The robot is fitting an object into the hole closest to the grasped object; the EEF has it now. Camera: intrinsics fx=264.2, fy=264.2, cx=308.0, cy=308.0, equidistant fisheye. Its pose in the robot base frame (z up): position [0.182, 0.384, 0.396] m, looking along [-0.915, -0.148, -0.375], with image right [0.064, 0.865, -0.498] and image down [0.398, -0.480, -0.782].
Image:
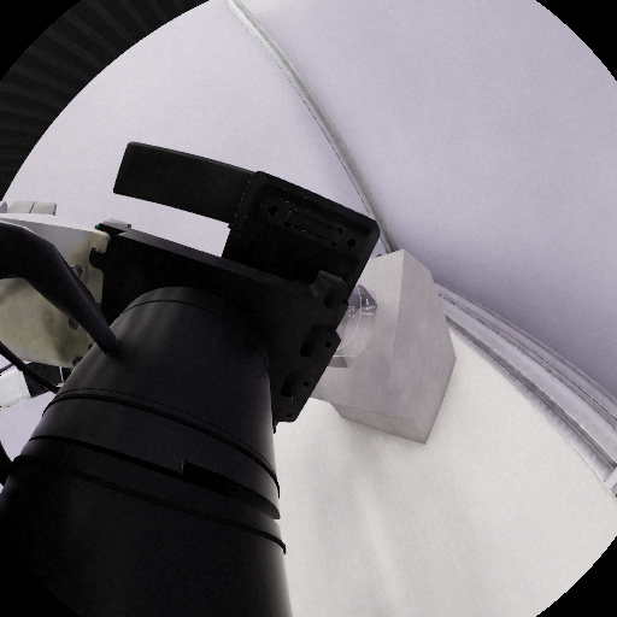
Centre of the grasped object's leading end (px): (346, 315)
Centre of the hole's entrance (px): (342, 325)
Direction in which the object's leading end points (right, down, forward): [0.84, 0.19, 0.50]
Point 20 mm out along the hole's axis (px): (324, 318)
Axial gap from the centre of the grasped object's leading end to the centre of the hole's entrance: 14.2 mm
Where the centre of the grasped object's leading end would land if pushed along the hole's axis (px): (359, 321)
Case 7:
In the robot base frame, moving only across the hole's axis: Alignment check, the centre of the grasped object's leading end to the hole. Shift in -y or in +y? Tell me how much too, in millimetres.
-y, 14.1 mm
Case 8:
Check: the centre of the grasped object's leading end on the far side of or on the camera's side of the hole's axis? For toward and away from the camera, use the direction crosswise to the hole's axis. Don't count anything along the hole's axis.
Camera's side
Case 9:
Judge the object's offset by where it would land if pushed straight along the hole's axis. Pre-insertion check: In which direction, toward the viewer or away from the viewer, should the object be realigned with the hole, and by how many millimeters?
Away from the viewer, 17.3 mm
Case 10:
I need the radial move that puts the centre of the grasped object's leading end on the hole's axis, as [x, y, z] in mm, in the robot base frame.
[-12.8, -14.1, -3.3]
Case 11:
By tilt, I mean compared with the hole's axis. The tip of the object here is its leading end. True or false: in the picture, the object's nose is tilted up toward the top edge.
True
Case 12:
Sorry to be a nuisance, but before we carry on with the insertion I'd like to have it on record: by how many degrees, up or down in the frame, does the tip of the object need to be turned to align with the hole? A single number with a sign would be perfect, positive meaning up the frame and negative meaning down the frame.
-9°
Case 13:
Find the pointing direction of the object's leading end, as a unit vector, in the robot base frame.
[-0.33, 0.57, -0.75]
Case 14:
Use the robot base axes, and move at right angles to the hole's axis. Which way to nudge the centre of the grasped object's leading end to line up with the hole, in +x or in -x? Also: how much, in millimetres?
-x, 12.8 mm
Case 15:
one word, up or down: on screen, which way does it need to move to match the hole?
down
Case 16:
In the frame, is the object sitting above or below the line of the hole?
Above
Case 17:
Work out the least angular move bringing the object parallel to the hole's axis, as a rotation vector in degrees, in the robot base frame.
[-8, -4, 0]
